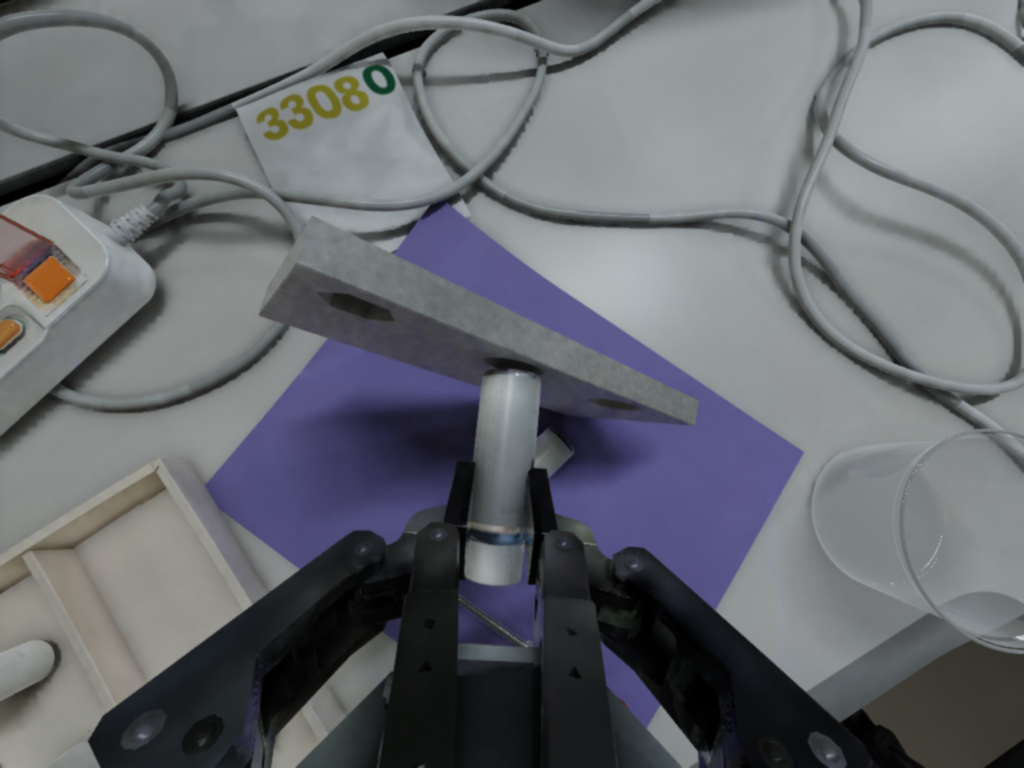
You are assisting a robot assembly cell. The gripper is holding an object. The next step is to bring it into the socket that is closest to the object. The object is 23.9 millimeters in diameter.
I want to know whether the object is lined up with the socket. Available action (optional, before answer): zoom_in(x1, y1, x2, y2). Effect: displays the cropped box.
zoom_in(370, 250, 680, 560)
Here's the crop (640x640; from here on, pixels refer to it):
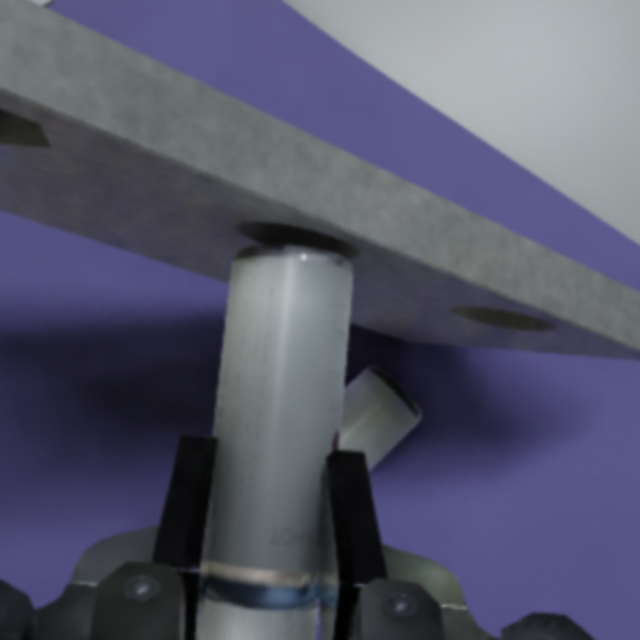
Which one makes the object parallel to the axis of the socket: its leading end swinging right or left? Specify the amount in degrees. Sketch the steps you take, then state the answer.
Leading end at [293, 256]
50 mm back along its center line: [268, 517]
If it were straight, that would be at [237, 512]
The difference has a component of 31.3 px right
At about 5.36 px/mm, that's 31.3 / 5.36 = 5.8 mm
Its back end leans asin(5.8 / 50) = 7° that way, so its leading end points left
Final answer: Right, 7 deg
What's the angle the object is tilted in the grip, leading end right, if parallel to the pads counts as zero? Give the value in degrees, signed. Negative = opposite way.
2
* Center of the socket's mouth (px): [297, 241]
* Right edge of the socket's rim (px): [359, 255]
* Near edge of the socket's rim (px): [300, 227]
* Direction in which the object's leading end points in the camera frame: [0.10, -0.98, 0.19]
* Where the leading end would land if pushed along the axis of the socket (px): [297, 241]
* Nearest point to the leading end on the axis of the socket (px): [294, 255]
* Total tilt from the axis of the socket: 7 deg
